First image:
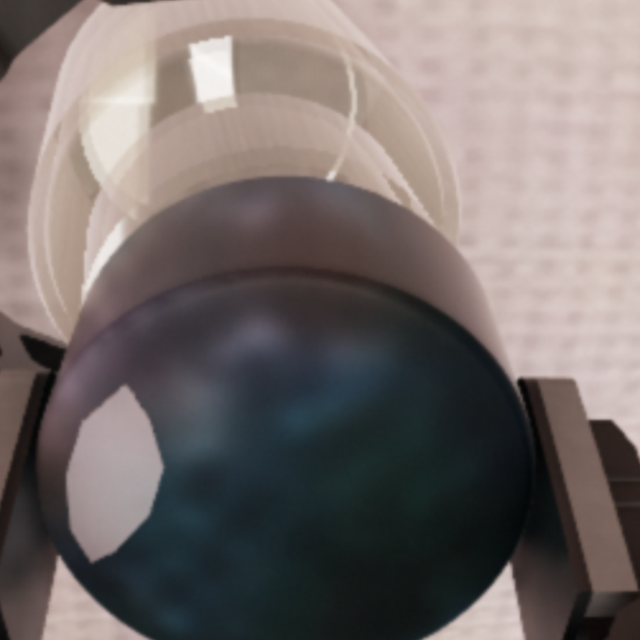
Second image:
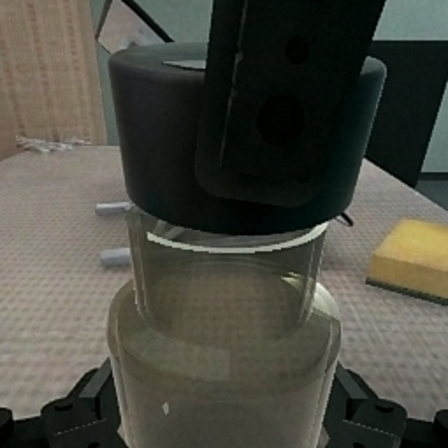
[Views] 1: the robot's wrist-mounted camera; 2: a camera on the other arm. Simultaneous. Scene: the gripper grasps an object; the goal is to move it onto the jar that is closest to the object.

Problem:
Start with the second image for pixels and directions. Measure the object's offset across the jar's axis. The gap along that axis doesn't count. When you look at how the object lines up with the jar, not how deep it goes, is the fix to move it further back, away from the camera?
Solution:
No

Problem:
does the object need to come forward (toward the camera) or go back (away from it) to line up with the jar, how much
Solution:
forward, 1.0 mm

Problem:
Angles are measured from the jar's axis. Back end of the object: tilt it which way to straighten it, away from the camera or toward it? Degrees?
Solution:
Away from the camera, 8°

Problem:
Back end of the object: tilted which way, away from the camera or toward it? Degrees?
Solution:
Toward the camera, 8°

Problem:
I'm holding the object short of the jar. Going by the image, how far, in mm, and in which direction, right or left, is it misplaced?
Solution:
3.0 mm, right

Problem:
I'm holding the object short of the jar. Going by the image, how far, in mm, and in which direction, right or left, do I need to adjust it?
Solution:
3.0 mm, left
